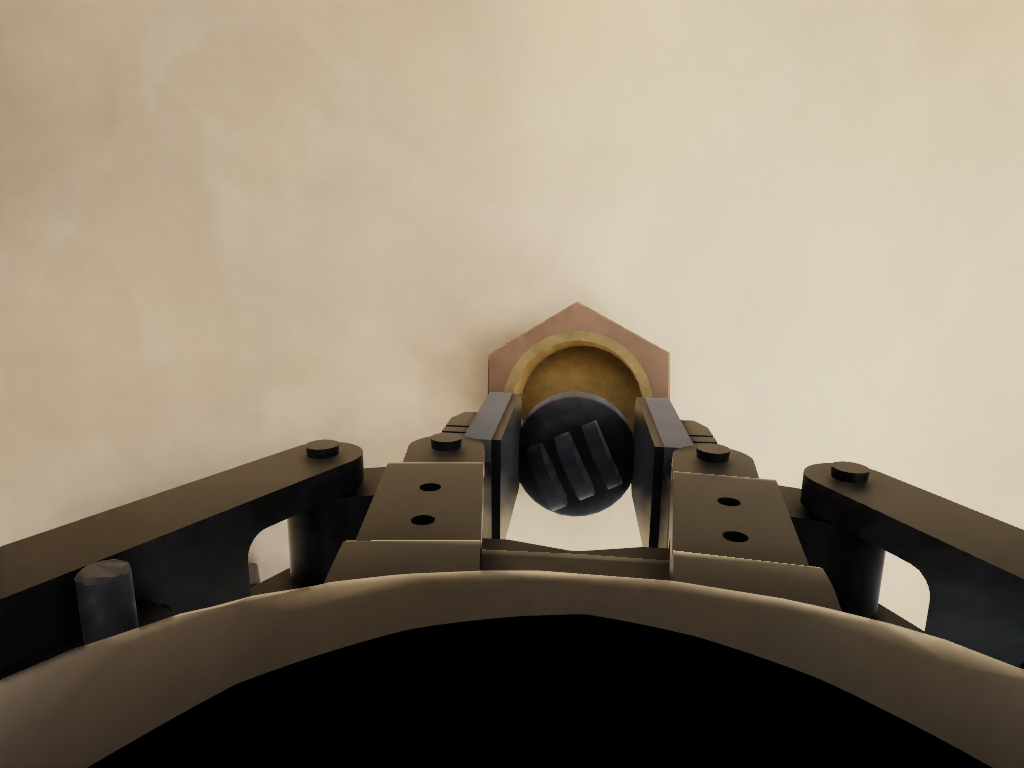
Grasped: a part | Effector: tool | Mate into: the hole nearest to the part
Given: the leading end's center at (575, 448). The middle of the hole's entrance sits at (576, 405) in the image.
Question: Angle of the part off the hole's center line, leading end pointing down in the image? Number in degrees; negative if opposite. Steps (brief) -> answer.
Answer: Leading end at (575, 448)
20 mm back along its center line: (574, 474)
If it were straight, that would be at (565, 452)
The difference has a component of 21.5 px down in the image
At about 5.01 px/mm, that's 21.5 / 5.01 = 4.3 mm
Its rear end leans asin(4.3 / 20) = 12° that way, so its leading end points up in the image
Answer: -12

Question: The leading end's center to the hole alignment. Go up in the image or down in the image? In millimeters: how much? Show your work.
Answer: Leading end at (575, 448), hole at (576, 405)
Gap along the axis ≈ 4.1 mm
Pushed straight in, it lands at (576, 447)
Its miss has a component of 41.9 px down in the image
Scale that way ≈ 4.27 px/mm
Offset = 41.9 / 4.27 = 9.8 mm
Answer: up, 9.8 mm

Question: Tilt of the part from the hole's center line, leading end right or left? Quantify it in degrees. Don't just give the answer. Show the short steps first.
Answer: Leading end at (575, 448)
20 mm back along its center line: (574, 474)
If it were straight, that would be at (565, 452)
The difference has a component of 8.3 px right
At about 4.98 px/mm, that's 8.3 / 4.98 = 1.7 mm
Its rear end leans asin(1.7 / 20) = 5° that way, so its leading end points left
Answer: left, 5°

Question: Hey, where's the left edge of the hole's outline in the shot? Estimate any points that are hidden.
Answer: (511, 405)

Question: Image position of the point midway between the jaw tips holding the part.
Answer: (576, 449)

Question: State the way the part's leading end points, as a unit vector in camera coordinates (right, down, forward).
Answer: [0.10, -0.17, 0.98]

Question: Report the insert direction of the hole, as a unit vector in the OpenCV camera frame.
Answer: [0.18, 0.05, 0.98]
